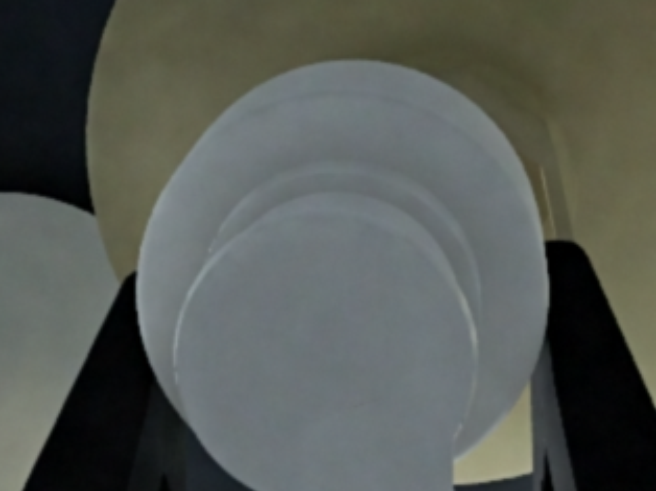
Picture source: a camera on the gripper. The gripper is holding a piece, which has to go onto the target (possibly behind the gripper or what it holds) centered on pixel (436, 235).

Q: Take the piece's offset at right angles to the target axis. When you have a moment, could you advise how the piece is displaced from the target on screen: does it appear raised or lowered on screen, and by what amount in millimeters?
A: Raised, 1.7 mm
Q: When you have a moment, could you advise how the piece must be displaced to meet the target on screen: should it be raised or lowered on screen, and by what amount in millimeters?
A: Lowered, 1.7 mm
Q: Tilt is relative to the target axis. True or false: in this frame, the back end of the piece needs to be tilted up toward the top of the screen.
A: False
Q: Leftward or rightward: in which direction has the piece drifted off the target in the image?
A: Leftward
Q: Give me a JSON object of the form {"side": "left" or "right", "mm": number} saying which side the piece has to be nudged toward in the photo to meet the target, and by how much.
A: {"side": "right", "mm": 6.5}
